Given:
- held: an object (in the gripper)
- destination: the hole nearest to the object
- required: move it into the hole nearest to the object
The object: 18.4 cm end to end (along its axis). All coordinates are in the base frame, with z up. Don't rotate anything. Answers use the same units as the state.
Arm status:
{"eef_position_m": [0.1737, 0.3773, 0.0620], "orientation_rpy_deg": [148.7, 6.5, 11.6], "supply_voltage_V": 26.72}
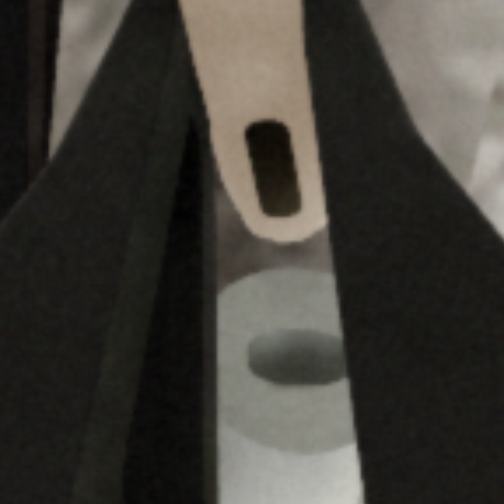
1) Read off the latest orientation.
[148.7, 6.5, 11.6]
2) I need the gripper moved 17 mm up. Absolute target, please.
[0.1737, 0.3773, 0.0790]
